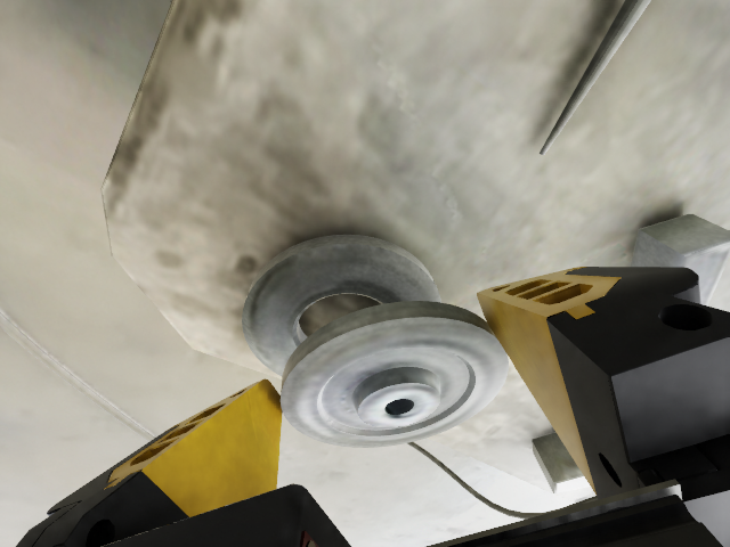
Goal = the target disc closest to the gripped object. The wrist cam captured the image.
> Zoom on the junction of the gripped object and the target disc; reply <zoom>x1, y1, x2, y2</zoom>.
<zoom>200, 127, 620, 547</zoom>
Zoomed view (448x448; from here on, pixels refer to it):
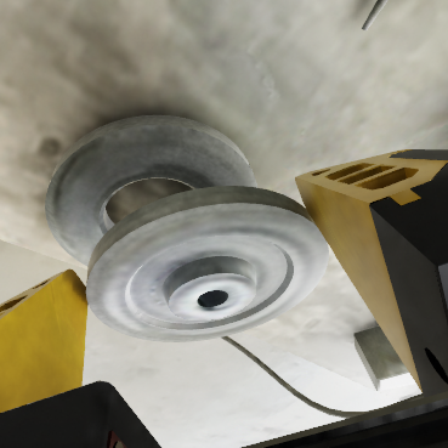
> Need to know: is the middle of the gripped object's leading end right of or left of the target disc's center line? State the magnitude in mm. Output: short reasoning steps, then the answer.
Leading end at (206, 269), target disc at (155, 220)
Gap along the axis ≈ 24.9 mm
Pushed straight on, it lands at (197, 225)
Its miss has a component of 41.2 px right
Scale that way ≈ 2.11 px/mm
Offset = 41.2 / 2.11 = 19.5 mm
=> 19.5 mm right
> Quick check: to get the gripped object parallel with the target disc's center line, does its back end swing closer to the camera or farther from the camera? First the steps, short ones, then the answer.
If it were straight, the gripped object would be seen about 55° from end-on
It's seen about 58° from end-on
Its back end leans 58 - 55 = 3° farther from the camera, so its leading end points closer to the camera
=> closer
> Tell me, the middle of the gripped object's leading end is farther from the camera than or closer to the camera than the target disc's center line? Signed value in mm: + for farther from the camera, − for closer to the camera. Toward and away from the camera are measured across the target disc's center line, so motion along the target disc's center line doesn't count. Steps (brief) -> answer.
Leading end at (206, 269), target disc at (155, 220)
Gap along the axis ≈ 24.9 mm
Pushed straight on, it lands at (197, 225)
Its miss has a component of 10.6 px farther from the camera
Scale that way ≈ 1.47 px/mm
Offset = 10.6 / 1.47 = 7.2 mm
=> 7.2
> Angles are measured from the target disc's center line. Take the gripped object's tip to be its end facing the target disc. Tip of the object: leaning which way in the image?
Left
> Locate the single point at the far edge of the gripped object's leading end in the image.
(208, 322)
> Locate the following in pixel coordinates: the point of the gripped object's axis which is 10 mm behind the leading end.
(211, 291)
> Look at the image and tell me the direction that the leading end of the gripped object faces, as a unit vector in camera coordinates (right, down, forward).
[-0.13, -0.62, 0.77]
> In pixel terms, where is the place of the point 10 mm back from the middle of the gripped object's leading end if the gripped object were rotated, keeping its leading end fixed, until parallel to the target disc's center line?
(210, 291)
